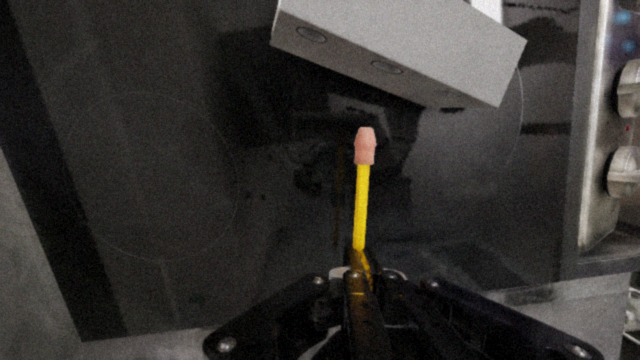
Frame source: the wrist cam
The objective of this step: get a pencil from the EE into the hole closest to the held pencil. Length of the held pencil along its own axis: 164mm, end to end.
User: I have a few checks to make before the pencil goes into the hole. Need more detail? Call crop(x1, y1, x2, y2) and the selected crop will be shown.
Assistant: crop(270, 20, 470, 220)
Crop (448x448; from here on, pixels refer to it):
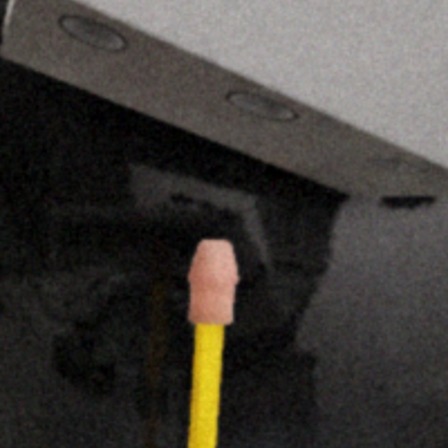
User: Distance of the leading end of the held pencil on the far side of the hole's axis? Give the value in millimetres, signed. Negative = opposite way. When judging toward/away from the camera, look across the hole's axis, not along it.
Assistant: 0.0
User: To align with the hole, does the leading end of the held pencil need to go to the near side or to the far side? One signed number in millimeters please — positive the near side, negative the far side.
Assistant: 0.0
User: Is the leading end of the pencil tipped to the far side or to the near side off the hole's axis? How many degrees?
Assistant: 0 degrees
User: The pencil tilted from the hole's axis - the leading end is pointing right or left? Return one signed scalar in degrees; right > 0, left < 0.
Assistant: -15
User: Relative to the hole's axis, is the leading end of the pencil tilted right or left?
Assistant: left
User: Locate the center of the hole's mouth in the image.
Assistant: (261, 107)
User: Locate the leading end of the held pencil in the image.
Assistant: (215, 240)
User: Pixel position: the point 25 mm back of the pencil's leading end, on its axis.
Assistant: (209, 332)
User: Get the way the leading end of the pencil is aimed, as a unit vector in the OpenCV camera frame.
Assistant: [0.04, -0.99, -0.16]
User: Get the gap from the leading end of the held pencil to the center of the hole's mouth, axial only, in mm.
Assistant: 35.3
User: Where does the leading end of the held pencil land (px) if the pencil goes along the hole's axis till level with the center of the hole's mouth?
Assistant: (259, 106)
